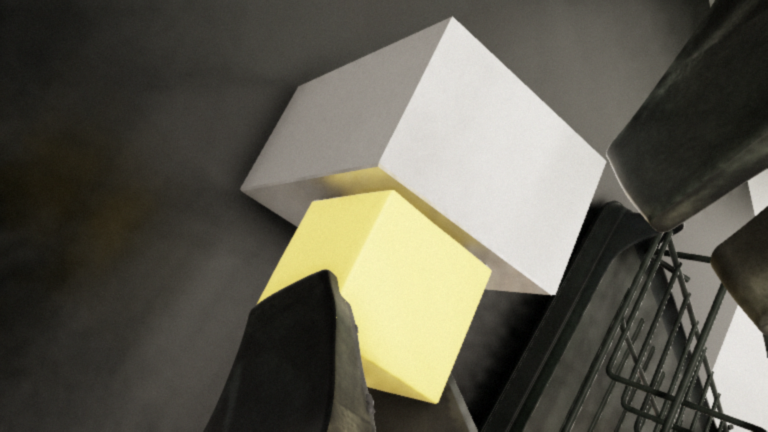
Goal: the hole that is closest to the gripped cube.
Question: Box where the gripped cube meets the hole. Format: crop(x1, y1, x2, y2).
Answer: crop(300, 62, 670, 432)
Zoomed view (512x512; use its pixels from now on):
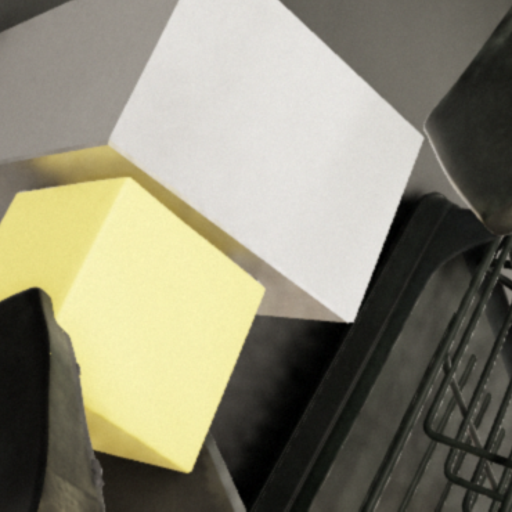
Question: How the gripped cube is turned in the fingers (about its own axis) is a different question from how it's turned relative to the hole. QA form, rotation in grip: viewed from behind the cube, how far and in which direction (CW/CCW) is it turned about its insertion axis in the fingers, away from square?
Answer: 10.3° CCW
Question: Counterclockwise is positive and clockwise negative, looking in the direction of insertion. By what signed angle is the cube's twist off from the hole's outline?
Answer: -2.7°
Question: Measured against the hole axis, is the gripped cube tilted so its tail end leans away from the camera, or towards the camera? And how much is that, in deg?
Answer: towards, 3.7°
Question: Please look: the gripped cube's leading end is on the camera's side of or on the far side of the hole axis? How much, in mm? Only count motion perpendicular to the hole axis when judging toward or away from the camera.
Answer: camera's side, 13.5 mm
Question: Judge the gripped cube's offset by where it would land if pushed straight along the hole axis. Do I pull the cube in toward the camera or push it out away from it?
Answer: Push it out away from the camera, 13.5 mm.
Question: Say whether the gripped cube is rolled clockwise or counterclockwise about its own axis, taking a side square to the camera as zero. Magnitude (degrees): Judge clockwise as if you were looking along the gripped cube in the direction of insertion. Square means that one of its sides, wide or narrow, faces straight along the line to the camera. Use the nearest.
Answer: clockwise, 32.5°
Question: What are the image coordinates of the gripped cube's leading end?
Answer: (138, 237)
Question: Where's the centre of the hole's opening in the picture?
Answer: (136, 236)
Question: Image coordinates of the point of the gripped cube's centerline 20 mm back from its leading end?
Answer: (90, 337)
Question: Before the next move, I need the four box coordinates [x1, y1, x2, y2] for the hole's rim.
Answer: [17, 178, 266, 286]
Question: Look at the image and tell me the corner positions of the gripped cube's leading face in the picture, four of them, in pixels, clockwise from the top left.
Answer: (16, 189), (130, 173), (269, 288), (144, 286)
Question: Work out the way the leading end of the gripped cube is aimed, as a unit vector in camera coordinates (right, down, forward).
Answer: [0.41, -0.84, 0.36]
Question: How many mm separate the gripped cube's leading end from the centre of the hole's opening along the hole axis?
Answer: 4.1 mm
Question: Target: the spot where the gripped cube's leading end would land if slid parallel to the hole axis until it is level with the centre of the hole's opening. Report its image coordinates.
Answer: (148, 217)
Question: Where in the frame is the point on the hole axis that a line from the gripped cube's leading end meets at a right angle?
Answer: (128, 255)
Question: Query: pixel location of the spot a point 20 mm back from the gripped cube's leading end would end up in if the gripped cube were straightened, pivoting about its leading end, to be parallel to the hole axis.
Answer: (90, 339)
